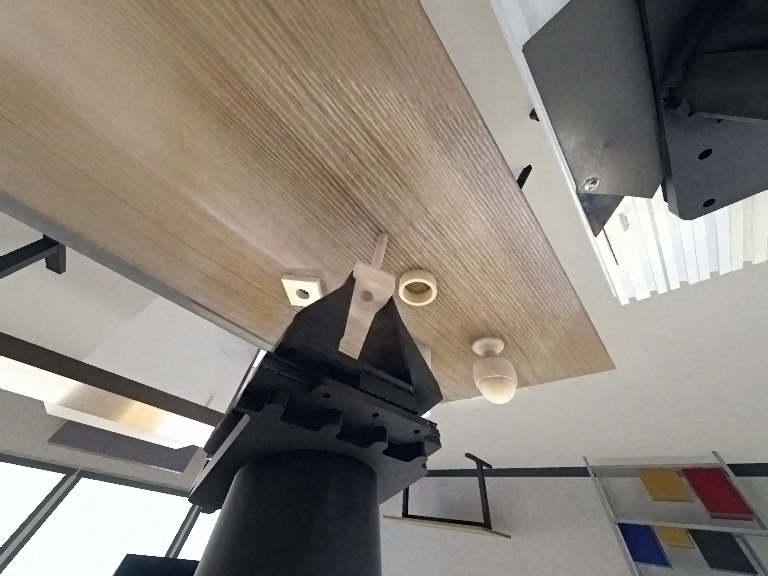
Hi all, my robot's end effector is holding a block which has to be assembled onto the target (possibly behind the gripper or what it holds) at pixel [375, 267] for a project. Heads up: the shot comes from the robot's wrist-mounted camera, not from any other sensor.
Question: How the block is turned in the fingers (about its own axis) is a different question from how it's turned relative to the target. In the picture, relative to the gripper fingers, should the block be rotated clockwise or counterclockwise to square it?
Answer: It should be rotated clockwise.

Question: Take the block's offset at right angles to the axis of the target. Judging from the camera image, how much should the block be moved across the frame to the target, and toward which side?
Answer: 2 mm toward the right

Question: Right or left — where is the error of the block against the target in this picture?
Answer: Left

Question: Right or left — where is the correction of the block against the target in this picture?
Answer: Right

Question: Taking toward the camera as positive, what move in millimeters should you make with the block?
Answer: -3 mm

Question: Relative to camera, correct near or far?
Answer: Far
